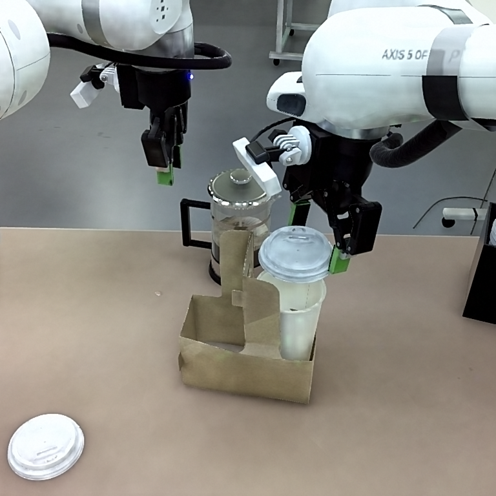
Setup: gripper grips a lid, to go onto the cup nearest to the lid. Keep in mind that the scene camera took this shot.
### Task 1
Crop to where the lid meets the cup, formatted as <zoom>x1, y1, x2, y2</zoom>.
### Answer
<zoom>220, 200, 370, 350</zoom>
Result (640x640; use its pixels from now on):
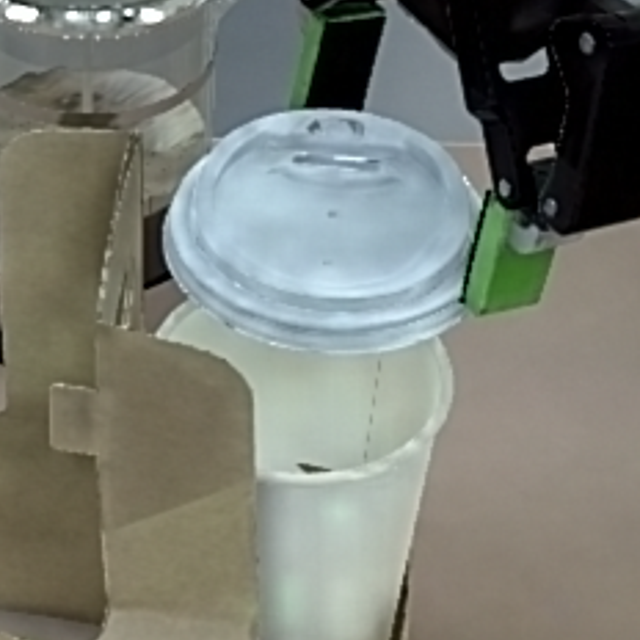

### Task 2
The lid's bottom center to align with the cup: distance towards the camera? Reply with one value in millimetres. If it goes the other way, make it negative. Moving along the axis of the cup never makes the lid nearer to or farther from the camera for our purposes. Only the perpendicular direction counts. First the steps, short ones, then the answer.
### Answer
Bottom at [329, 242], cup at [297, 369]
Gap along the axis ≈ 44.4 mm
Pushed straight on, it lands at [320, 360]
Its miss has a component of 10.3 px away from the camera
Scale that way ≈ 2.34 px/mm
Offset = 10.3 / 2.34 = 4.4 mm
=> 4.4

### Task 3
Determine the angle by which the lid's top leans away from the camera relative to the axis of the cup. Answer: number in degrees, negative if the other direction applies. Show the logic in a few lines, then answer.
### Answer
If it were straight, the lid would be seen about 50° from end-on
It's seen about 50° from end-on
Its top leans 50 - 50 = 0°
=> 0

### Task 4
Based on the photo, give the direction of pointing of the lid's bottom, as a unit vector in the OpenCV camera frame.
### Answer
[-0.02, 0.77, 0.64]
